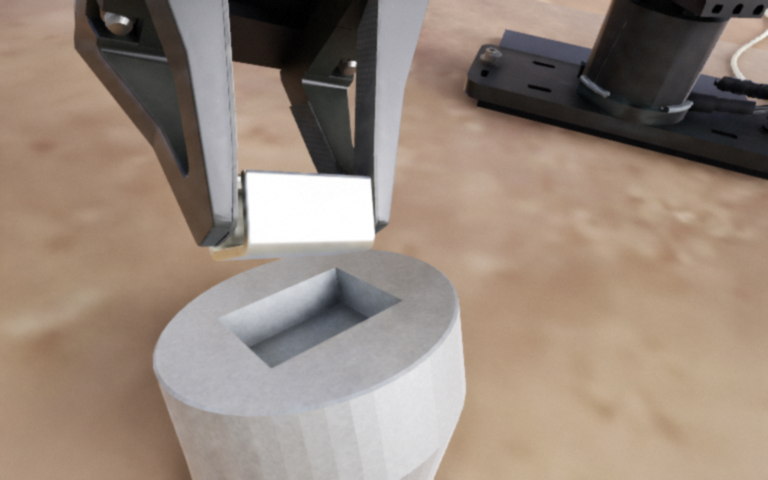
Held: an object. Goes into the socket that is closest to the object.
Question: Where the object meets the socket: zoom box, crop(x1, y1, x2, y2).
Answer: crop(110, 60, 470, 420)
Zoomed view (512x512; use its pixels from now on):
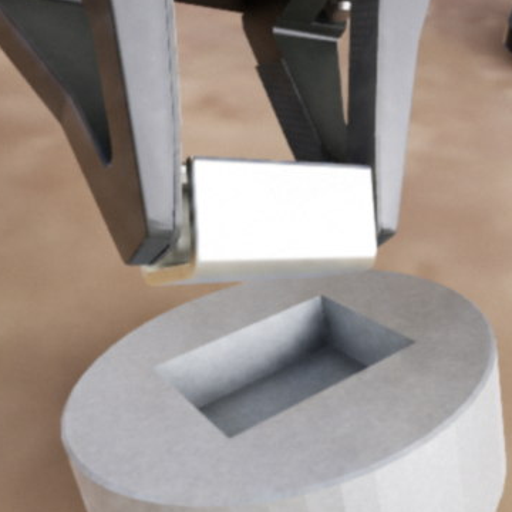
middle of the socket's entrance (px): [282, 355]
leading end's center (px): [259, 278]
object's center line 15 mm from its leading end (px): [254, 191]
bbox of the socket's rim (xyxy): [152, 294, 416, 439]
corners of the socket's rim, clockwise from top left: [152, 367], [321, 294], [416, 342], [229, 439]
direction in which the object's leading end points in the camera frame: [0.07, 1.00, -0.05]
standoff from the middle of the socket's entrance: 16.7 mm
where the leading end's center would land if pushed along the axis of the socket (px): [277, 362]
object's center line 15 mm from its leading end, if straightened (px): [241, 195]
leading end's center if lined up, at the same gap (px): [265, 272]
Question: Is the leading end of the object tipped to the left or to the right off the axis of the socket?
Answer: left
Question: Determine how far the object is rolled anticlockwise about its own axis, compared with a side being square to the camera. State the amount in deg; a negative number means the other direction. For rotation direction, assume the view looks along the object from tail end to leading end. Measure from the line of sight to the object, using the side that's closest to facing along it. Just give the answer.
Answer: 26
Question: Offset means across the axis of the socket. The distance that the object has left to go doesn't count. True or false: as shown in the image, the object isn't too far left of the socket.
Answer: False
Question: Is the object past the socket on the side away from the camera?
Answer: No
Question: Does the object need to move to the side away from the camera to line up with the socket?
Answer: Yes
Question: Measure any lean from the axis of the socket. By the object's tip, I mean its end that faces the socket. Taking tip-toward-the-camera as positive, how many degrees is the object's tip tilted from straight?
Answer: 24 degrees
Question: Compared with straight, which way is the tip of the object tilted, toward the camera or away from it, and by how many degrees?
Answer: Toward the camera, 24°
